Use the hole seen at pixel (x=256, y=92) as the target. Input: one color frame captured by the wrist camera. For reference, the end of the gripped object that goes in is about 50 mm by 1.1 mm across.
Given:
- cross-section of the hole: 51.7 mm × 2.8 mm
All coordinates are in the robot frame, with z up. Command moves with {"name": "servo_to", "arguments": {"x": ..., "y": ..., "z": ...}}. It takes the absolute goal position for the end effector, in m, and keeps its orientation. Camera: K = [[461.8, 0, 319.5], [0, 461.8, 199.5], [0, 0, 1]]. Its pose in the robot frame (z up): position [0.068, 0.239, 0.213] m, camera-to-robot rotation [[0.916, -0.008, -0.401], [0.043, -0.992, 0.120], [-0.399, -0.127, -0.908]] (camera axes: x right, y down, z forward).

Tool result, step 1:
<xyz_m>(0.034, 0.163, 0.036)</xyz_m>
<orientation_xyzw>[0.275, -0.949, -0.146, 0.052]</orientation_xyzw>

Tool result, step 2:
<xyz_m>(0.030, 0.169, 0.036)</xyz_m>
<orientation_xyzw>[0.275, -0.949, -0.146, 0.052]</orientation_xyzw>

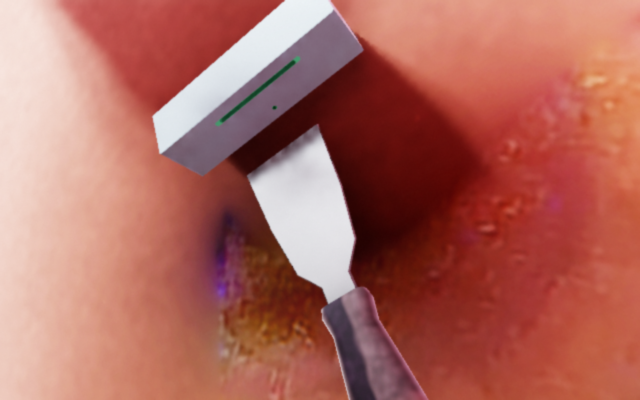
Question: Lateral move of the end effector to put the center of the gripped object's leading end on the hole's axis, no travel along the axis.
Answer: {"name": "servo_to", "arguments": {"x": 0.034, "y": 0.180, "z": 0.060}}

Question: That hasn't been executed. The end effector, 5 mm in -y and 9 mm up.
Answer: {"name": "servo_to", "arguments": {"x": 0.030, "y": 0.164, "z": 0.045}}
